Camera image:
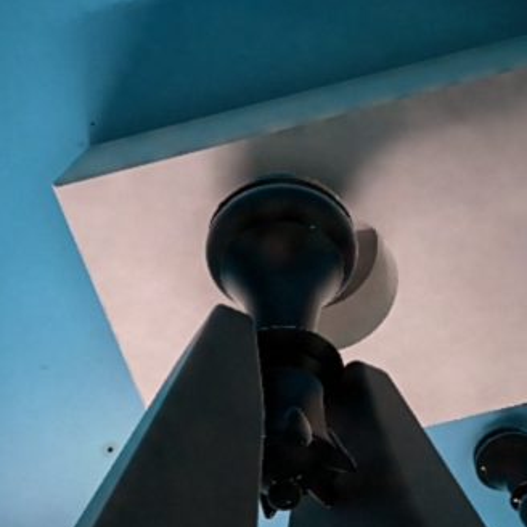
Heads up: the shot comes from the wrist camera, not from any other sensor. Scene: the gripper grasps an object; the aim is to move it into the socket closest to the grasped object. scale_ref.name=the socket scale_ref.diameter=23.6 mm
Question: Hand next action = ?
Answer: Swing the object's back end 7 degrees right and 16 degrees toward the camera, pivoting on its leading end. Shift the object 3.9 mm right and 12.8 mm away from the camera. Then slide it straight in.
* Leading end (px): (281, 233)
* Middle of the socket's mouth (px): (323, 286)
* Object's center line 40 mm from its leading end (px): (284, 494)
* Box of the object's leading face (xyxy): [209, 170, 352, 287]
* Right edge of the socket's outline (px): (397, 267)
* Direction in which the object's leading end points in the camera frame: [-0.02, -0.70, 0.71]
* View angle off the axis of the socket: 25 degrees
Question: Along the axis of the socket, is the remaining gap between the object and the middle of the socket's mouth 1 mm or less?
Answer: No
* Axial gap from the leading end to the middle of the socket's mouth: 8.0 mm
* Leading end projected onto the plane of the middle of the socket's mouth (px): (278, 215)
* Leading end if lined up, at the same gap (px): (329, 308)
